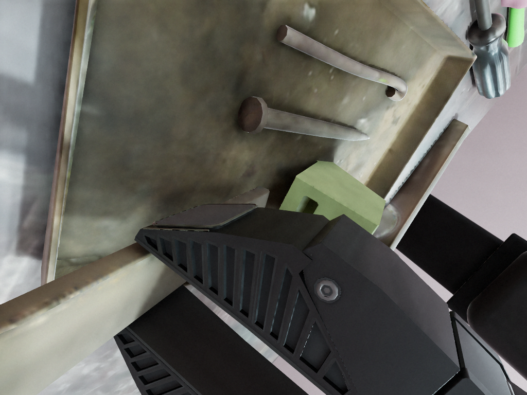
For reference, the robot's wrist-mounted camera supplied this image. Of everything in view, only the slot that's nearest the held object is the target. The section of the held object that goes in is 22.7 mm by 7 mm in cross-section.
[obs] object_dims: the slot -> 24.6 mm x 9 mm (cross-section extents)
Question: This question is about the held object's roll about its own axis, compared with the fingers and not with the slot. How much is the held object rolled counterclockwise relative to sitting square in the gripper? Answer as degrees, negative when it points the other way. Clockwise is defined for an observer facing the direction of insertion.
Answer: 10

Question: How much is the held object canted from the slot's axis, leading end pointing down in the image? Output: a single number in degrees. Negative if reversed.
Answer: 2

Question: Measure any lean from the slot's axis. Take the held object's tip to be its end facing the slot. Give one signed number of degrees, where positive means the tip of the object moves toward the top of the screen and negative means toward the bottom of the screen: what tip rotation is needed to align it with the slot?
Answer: 2

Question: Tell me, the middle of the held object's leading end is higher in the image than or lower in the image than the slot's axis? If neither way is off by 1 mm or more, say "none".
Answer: higher

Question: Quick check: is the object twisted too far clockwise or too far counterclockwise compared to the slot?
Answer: counterclockwise
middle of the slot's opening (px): (301, 217)
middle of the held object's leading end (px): (259, 206)
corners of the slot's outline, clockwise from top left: (304, 194), (319, 203), (298, 239), (284, 230)
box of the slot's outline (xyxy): [284, 194, 319, 239]
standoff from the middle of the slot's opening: 11.2 mm
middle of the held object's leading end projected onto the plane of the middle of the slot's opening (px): (267, 200)
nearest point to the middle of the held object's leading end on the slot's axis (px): (294, 224)
